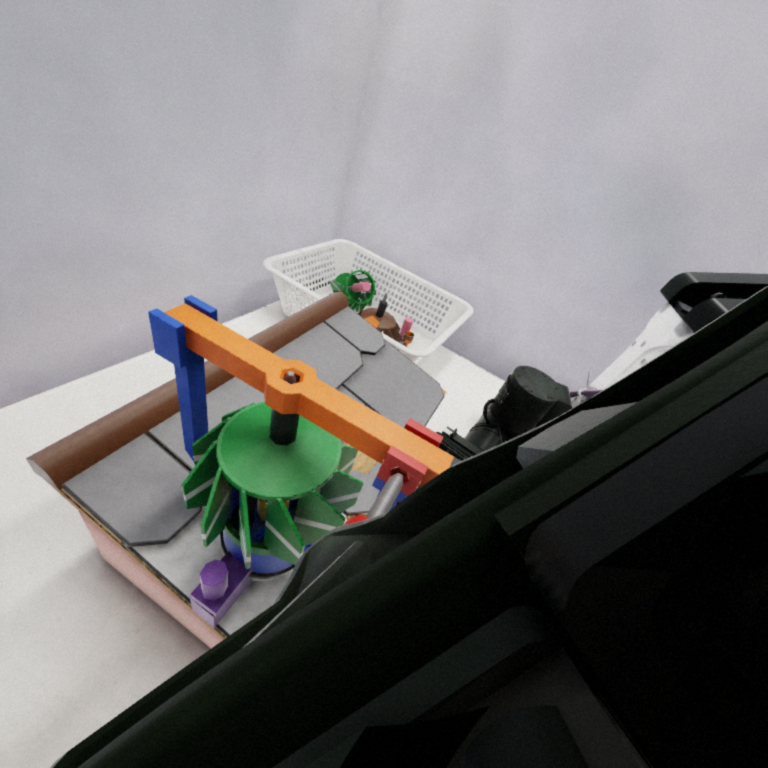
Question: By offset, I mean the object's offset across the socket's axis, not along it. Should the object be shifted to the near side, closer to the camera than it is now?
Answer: No
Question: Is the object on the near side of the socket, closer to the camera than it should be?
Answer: Yes
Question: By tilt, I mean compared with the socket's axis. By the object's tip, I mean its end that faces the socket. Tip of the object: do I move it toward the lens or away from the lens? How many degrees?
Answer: Toward the lens, 11°
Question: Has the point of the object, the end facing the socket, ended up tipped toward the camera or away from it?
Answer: Away from it
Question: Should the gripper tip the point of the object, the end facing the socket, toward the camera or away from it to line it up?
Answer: Toward the camera
